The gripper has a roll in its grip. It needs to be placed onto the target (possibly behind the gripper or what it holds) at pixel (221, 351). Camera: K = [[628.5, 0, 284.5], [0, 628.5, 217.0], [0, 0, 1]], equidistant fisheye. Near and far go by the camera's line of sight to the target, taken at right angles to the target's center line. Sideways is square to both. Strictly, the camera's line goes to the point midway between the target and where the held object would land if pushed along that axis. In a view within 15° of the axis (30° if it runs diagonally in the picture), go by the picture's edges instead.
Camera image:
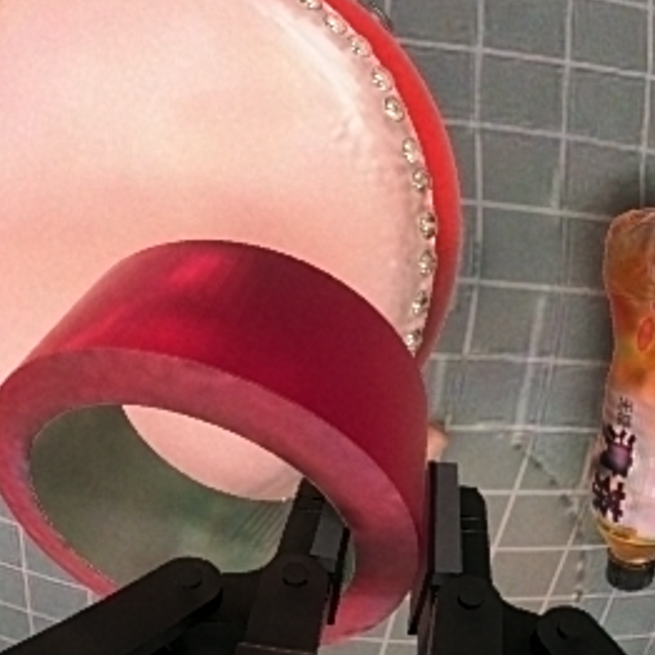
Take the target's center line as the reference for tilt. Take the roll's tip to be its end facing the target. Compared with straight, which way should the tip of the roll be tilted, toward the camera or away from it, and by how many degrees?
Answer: Away from the camera, 20°

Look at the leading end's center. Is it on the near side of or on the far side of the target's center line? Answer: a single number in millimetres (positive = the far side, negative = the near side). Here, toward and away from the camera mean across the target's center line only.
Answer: 2.4

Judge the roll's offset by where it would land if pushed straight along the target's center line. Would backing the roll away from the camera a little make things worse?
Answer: Yes

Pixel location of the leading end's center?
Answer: (238, 407)

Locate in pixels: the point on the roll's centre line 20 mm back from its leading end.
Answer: (216, 457)

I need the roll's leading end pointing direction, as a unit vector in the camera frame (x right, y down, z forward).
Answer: [0.22, -0.40, 0.89]

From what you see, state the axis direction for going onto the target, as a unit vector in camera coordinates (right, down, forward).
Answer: [0.11, -0.07, 0.99]

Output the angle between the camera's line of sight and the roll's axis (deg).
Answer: 45

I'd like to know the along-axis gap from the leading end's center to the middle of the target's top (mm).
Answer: 24.3

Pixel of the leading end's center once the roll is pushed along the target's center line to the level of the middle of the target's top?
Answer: (252, 379)

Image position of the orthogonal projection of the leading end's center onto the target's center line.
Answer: (203, 376)

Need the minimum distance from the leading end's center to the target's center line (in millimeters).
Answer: 12.9
